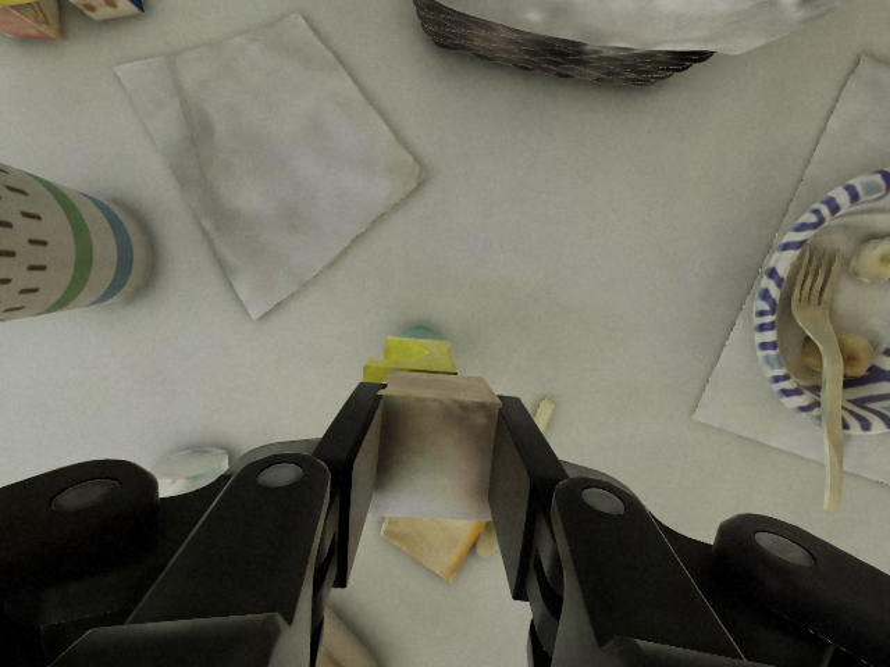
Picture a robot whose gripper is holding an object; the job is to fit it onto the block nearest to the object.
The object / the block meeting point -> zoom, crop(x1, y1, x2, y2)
crop(310, 310, 580, 580)
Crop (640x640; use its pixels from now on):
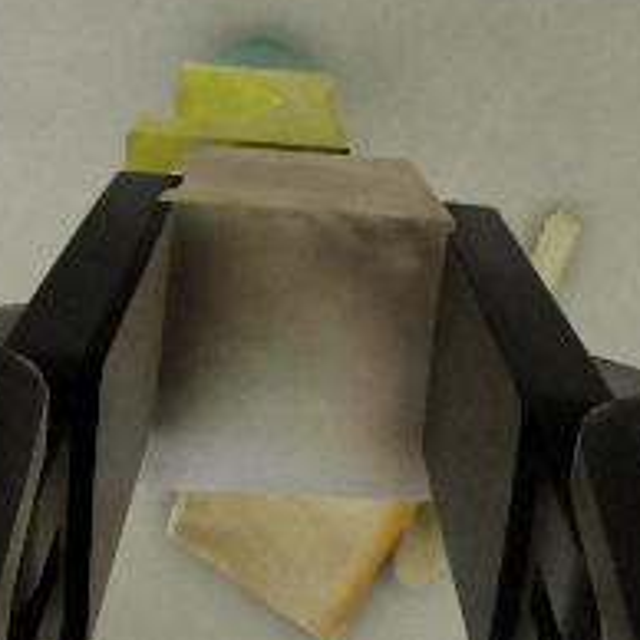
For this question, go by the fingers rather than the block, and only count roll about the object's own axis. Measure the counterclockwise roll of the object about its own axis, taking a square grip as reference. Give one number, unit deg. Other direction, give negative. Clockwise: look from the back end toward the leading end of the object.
1
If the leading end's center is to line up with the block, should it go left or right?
left
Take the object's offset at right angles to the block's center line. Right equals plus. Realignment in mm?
-8 mm
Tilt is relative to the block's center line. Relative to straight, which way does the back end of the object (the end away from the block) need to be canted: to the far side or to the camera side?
Far side
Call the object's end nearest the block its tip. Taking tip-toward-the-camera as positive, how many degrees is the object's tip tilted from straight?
-4 degrees
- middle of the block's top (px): (231, 247)
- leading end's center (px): (291, 259)
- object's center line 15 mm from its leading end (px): (293, 303)
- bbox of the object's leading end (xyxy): [172, 142, 411, 373]
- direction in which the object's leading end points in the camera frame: [-0.04, -0.08, 1.00]
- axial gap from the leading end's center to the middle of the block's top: 4 mm
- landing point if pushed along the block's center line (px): (291, 248)
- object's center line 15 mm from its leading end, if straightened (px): (292, 311)
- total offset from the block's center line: 8 mm
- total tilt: 4°
